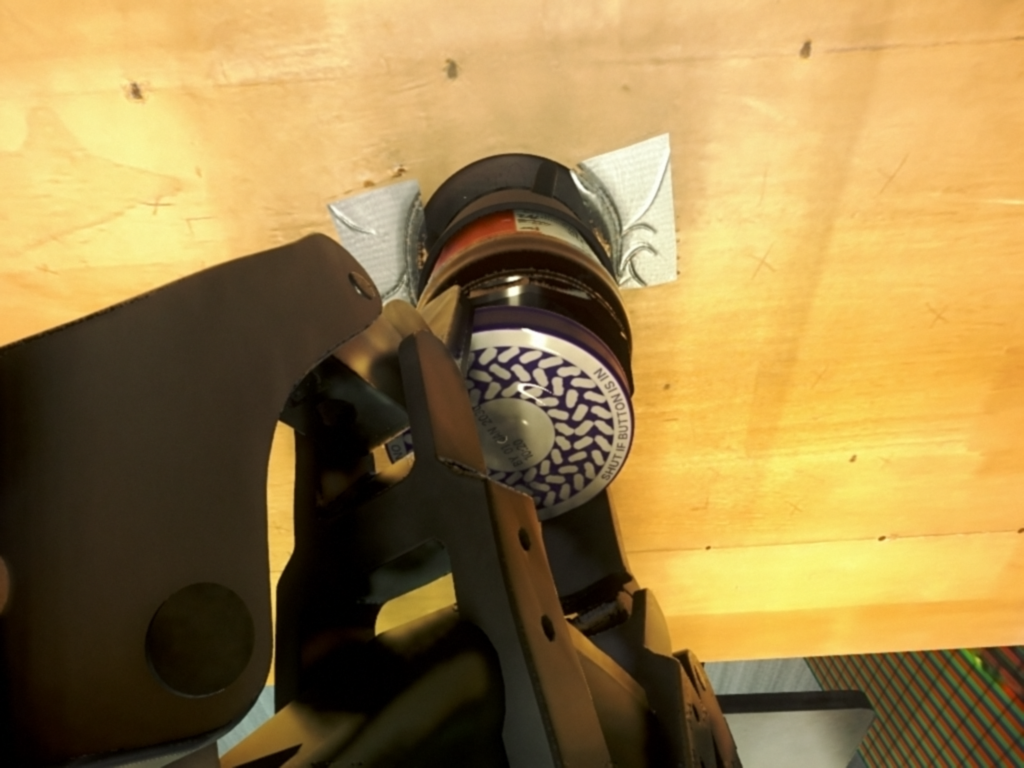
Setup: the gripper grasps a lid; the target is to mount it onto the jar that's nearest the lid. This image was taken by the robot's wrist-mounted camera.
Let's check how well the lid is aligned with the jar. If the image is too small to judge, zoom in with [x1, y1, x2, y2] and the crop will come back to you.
[200, 220, 670, 690]
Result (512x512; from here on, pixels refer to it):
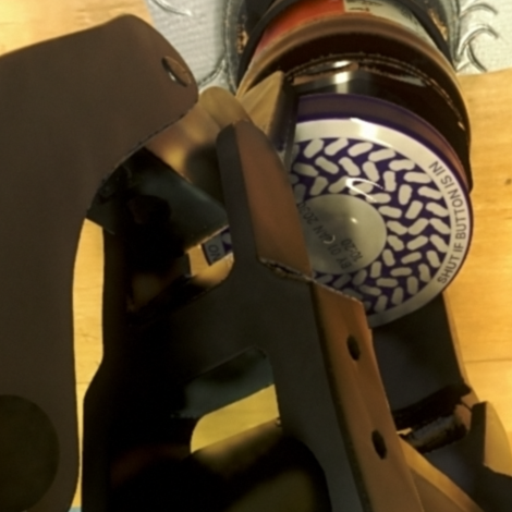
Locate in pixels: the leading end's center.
[335, 215]
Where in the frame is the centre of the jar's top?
[355, 185]
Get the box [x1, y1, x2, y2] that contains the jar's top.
[236, 69, 473, 279]
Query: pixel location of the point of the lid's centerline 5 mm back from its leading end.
[335, 227]
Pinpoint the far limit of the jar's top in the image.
[360, 279]
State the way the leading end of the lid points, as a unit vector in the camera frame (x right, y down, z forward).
[0.00, -0.53, 0.85]
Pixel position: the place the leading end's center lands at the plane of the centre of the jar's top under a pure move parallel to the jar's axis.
[335, 208]
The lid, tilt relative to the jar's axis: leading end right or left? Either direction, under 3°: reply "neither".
neither
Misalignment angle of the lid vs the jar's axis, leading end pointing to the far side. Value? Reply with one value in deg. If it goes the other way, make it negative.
-4
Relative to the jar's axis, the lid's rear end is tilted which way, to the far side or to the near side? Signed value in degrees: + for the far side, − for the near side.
4
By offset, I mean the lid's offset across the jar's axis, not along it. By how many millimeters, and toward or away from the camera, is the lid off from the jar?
6.1 mm away from the camera.
